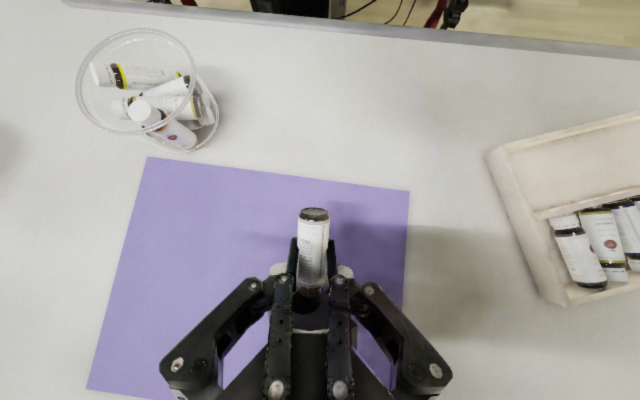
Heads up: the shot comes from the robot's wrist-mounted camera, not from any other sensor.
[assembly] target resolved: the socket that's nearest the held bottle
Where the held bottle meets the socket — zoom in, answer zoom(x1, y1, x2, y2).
zoom(260, 190, 420, 350)
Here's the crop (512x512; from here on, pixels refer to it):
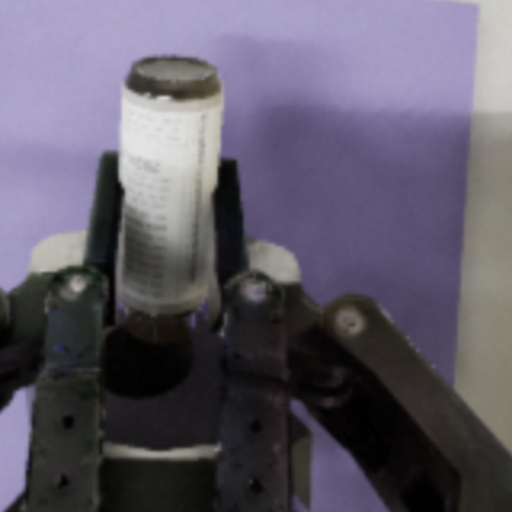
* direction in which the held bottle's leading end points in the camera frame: [-0.06, 0.97, 0.25]
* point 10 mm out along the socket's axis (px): [141, 326]
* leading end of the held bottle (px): [160, 320]
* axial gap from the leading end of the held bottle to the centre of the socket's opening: 11.7 mm
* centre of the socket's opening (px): [143, 356]
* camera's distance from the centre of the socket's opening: 20.5 cm
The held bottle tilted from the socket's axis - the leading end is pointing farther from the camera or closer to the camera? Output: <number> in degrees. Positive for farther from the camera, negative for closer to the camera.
-3
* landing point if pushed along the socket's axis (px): [162, 355]
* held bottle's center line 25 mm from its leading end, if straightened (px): [154, 239]
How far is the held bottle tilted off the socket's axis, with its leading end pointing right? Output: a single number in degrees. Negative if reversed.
-6
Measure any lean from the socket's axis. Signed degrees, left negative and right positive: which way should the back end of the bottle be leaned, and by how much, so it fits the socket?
-6°
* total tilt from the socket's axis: 7°
